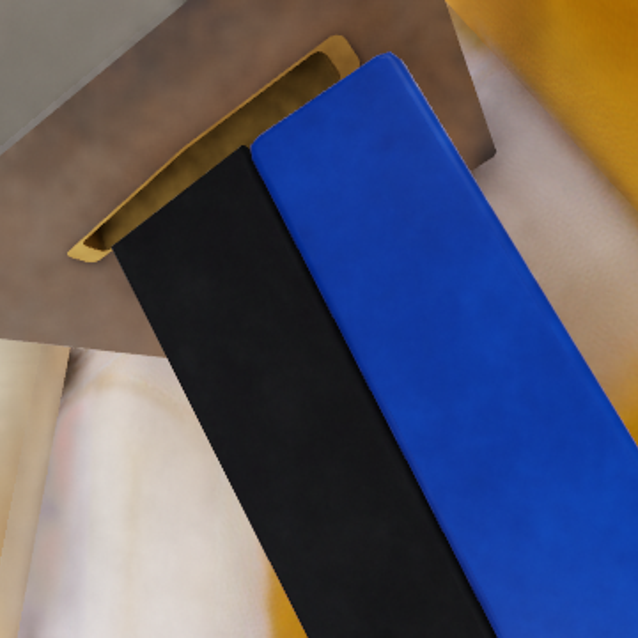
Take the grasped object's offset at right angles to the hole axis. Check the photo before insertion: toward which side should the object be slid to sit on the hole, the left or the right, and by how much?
The left, 5 mm

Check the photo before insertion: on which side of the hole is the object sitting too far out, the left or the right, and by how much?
The right, 5 mm

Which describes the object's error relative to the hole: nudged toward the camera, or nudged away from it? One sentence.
It's nudged toward the camera.

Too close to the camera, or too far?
Too close.

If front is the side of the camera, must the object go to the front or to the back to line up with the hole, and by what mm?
To the back, 9 mm.

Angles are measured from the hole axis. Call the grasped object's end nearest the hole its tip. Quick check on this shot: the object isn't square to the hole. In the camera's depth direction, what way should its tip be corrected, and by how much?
Away from the camera, 8.8°

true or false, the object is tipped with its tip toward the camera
true

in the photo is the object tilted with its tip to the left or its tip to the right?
left

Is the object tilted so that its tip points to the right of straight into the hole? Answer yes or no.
no

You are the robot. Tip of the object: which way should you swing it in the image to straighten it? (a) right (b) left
a
